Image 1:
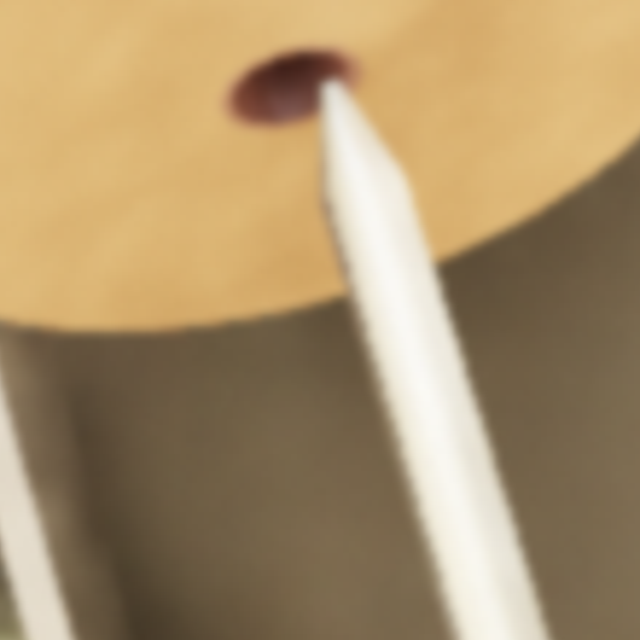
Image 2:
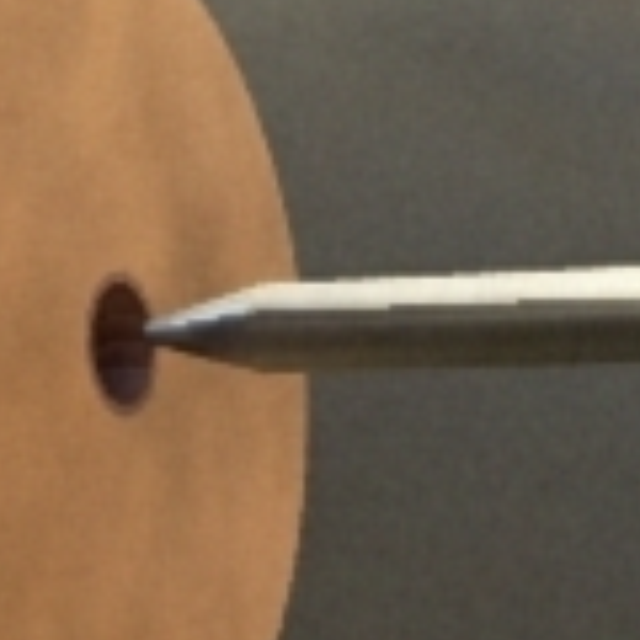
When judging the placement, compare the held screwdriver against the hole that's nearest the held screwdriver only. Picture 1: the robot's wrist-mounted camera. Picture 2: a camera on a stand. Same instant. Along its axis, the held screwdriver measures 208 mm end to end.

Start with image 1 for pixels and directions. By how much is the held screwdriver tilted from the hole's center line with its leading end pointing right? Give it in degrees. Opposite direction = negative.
1

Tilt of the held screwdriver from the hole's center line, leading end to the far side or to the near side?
near side

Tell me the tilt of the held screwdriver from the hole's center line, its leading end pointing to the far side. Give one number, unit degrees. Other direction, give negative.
-4
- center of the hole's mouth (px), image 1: (292, 87)
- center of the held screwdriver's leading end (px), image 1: (330, 85)
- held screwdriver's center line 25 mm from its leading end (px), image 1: (474, 560)
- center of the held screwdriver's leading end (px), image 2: (149, 333)
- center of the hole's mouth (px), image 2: (123, 343)
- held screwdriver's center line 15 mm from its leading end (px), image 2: (448, 322)
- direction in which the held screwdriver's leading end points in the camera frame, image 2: [-0.95, 0.09, 0.31]
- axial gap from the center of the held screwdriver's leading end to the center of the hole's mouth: 0.5 mm
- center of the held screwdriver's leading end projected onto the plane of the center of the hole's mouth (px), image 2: (140, 334)
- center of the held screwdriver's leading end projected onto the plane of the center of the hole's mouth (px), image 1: (327, 77)
